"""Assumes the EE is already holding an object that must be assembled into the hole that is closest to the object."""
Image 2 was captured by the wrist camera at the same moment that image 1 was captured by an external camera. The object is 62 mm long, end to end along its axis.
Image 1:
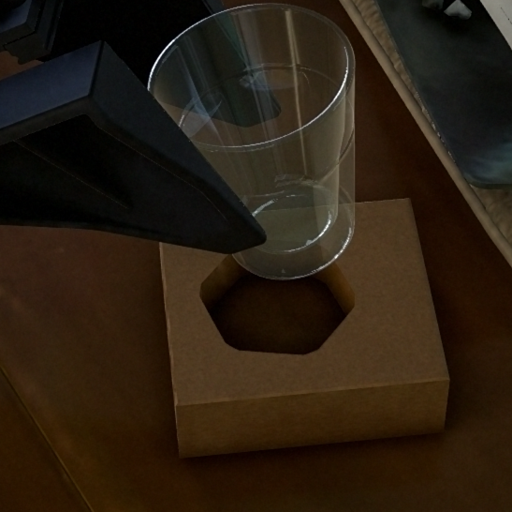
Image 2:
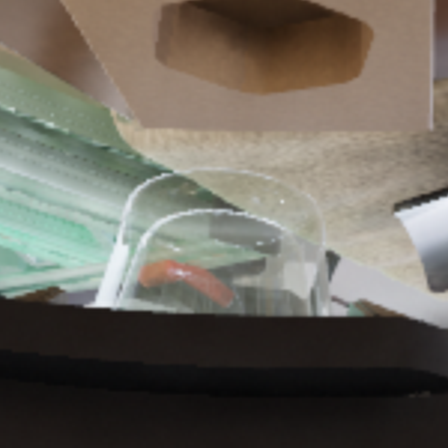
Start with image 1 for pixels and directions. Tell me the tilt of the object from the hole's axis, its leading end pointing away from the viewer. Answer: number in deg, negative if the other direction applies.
-1

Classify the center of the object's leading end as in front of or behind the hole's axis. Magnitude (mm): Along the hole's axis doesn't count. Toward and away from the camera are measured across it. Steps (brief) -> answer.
Image 1: leading end at [292, 233], hole at [277, 295]
Image 2: leading end at [225, 211], hole at [260, 47]
Let g be the gap along the axis, d the offset away from image 1's camera, and s the offset to the right in image 1
s ≈ 4.2 mm
In image 1 it looks 17.3 mm out along the axis: 0.62 g + 0.78 d = 17.3
In image 2 it looks 31.3 mm out along the axis: 0.89 g - 0.03 d + 0.45 s = 31.3
Solving: g = 32.9 mm, d = -4.0 mm
So: 4.0 mm in front

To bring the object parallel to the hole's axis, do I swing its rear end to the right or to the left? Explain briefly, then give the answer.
Leading end at [292, 233]
50 mm back along its center line: [258, 107]
If it were straight, that would be at [293, 108]
The difference has a component of 34.8 px to the left
At about 3.86 px/mm, that's 34.8 / 3.86 = 9.0 mm
Its rear end leans asin(9.0 / 50) = 10° that way, so its leading end points to the right
So: right

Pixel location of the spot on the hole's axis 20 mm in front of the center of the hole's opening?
[277, 251]

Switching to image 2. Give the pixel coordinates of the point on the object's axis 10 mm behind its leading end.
[220, 260]

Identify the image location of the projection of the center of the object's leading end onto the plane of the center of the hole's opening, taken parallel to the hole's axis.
[241, 55]

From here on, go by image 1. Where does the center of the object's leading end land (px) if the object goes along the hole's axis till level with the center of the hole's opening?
[291, 305]
